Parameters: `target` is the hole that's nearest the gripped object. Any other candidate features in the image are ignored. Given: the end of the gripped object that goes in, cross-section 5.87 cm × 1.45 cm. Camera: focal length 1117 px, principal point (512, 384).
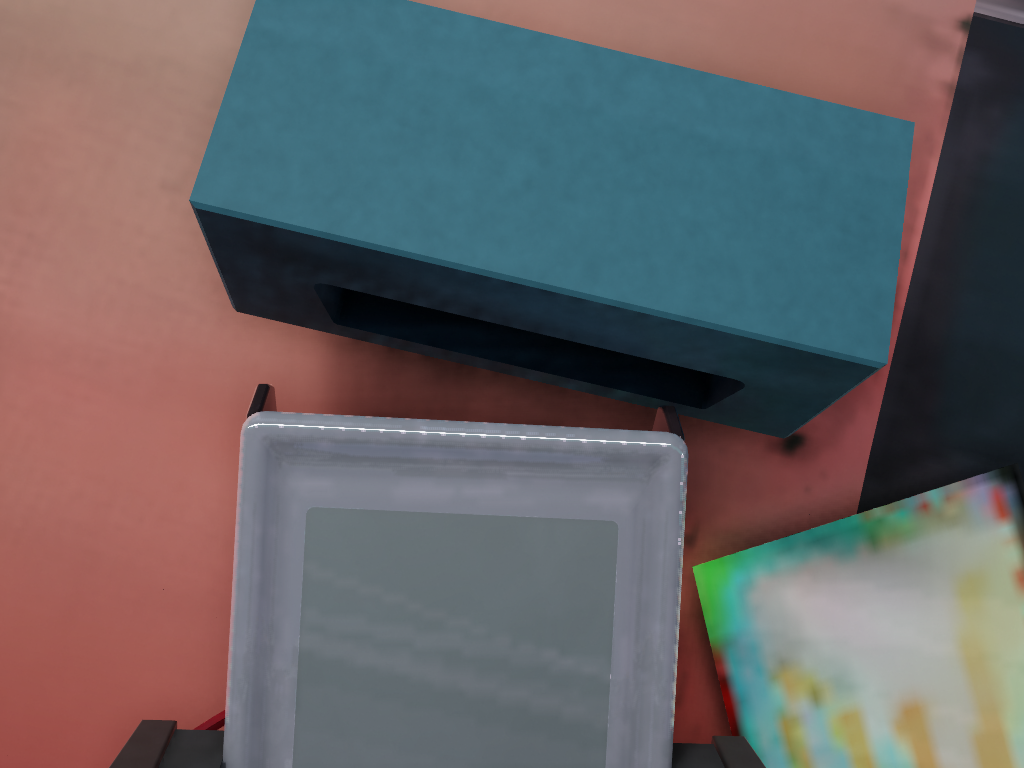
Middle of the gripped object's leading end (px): (469, 394)
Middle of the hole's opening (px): (525, 350)
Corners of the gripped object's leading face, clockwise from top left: (257, 383), (263, 383), (669, 405), (677, 406)
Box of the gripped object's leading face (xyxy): [257, 383, 677, 406]
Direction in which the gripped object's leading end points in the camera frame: [0.05, -1.00, 0.00]
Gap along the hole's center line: 9 mm
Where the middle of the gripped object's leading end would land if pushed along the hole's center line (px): (482, 336)
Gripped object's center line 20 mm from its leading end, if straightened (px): (435, 538)
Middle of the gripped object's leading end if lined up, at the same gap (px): (513, 408)
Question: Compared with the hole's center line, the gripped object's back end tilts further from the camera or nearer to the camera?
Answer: Further
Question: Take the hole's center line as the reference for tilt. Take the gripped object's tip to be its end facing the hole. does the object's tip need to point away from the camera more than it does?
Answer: yes
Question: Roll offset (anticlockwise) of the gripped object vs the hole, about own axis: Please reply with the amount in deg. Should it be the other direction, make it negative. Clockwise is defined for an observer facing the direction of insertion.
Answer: -1
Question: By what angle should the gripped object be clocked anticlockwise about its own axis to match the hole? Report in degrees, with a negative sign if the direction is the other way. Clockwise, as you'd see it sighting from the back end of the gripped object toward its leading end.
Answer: 1
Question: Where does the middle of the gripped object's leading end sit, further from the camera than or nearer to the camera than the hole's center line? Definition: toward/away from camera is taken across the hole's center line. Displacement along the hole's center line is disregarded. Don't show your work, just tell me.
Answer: Nearer
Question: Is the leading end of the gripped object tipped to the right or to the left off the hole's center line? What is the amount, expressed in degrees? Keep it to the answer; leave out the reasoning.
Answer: Left, 10 deg
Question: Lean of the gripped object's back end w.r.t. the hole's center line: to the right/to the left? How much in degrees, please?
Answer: Right, 10 deg
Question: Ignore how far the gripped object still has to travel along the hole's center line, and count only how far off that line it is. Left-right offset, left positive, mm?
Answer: 6 mm
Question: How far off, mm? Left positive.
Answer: 6 mm
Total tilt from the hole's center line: 20 deg
